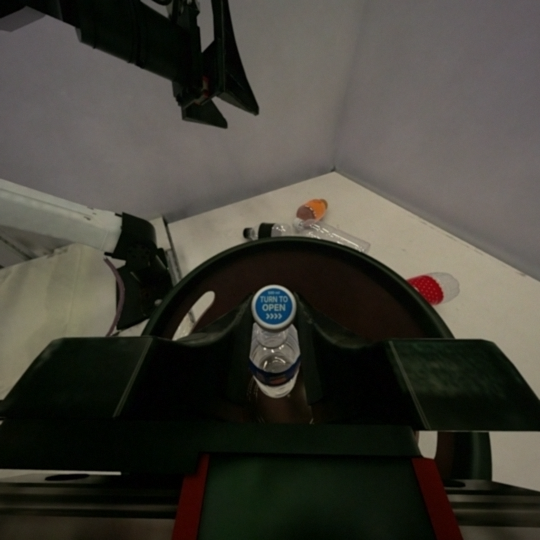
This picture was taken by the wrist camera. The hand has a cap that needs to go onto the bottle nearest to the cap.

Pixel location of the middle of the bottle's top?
[270, 324]
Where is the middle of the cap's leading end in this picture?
[274, 311]
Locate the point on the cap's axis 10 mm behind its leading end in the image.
[273, 307]
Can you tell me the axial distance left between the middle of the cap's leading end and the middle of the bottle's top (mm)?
30
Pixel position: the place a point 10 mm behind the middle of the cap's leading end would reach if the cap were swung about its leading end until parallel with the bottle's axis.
[273, 304]
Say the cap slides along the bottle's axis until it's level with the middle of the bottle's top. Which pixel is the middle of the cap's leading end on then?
[275, 328]
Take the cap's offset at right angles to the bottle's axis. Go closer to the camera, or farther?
Farther.
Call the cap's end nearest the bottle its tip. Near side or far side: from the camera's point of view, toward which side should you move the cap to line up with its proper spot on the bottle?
Far side
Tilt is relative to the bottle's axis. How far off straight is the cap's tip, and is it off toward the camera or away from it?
14.4°, away from the camera
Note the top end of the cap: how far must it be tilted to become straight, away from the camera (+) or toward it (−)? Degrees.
14.4°
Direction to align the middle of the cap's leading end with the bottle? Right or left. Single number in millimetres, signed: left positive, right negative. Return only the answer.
4
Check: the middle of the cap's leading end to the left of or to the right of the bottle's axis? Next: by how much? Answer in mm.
4 mm right
